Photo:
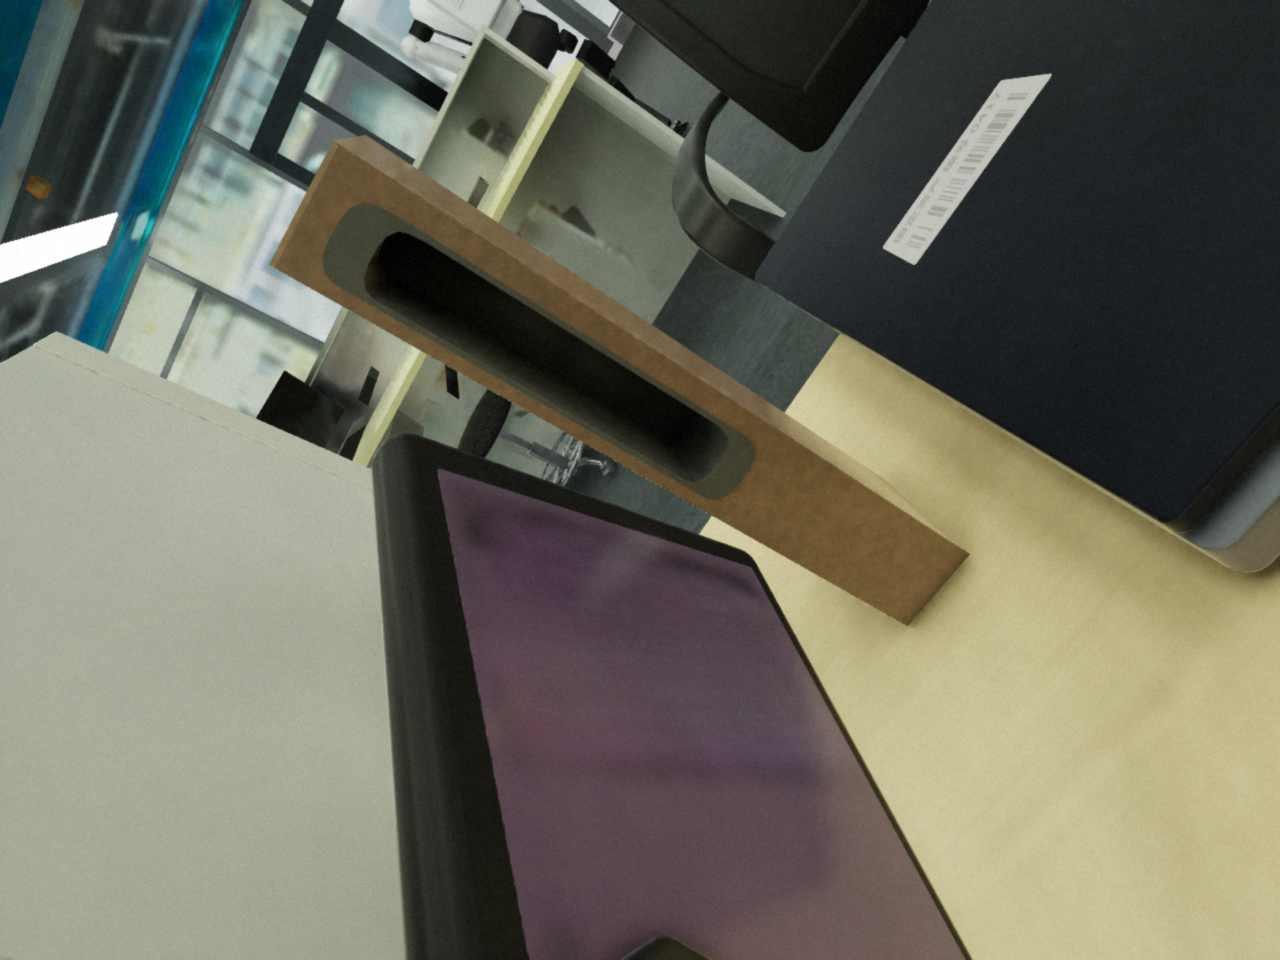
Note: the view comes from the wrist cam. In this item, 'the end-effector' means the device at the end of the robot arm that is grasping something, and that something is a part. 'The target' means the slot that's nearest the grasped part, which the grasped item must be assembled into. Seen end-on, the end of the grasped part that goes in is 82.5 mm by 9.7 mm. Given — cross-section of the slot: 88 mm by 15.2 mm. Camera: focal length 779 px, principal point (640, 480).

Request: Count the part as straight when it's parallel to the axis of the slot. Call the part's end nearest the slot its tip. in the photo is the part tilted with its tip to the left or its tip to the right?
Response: left

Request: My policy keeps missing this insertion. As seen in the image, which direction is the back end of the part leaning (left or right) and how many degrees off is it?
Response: Right, 2 degrees

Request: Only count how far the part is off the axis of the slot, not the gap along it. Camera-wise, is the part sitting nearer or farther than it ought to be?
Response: farther

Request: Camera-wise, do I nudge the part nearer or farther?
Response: nearer

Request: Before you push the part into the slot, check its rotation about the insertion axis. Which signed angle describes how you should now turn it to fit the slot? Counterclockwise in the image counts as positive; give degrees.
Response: -2°

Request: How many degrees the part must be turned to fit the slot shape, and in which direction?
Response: 2° clockwise

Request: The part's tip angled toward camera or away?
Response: toward

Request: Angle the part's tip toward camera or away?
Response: away
